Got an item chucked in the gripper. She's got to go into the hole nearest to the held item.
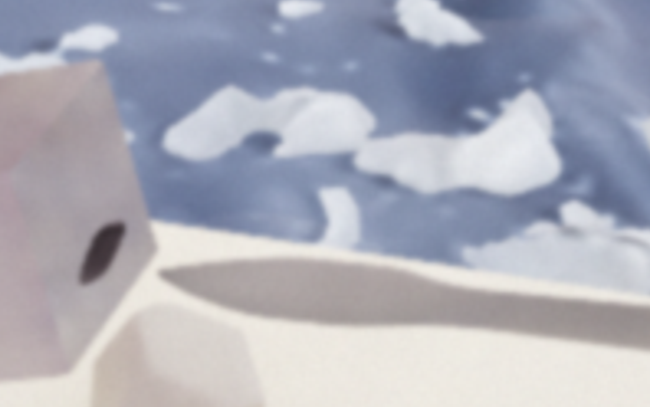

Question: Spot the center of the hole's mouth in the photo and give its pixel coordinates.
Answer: [102, 251]
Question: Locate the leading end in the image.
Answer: [157, 272]
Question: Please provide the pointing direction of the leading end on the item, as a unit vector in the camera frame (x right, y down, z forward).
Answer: [-0.87, -0.06, 0.49]
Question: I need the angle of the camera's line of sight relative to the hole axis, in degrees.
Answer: 66°
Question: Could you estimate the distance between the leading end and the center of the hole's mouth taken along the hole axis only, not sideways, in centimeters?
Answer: 0.32 cm
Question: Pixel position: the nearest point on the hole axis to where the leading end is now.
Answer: [150, 245]
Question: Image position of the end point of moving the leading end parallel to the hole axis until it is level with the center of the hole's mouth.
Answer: [109, 278]
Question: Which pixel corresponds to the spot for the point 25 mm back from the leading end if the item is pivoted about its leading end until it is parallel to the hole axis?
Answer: [560, 225]
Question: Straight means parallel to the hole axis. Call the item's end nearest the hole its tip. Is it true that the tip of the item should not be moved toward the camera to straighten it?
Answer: No
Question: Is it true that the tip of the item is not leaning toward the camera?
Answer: Yes
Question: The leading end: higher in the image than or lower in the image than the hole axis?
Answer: Lower
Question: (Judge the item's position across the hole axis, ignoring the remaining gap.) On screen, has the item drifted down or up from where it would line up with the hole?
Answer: Down
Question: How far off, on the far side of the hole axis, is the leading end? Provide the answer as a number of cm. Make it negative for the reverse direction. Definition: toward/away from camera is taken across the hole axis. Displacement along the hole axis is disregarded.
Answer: +0.06
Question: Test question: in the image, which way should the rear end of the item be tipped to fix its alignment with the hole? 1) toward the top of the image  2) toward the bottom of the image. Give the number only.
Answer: 1
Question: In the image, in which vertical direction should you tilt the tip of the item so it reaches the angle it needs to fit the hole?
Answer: Down
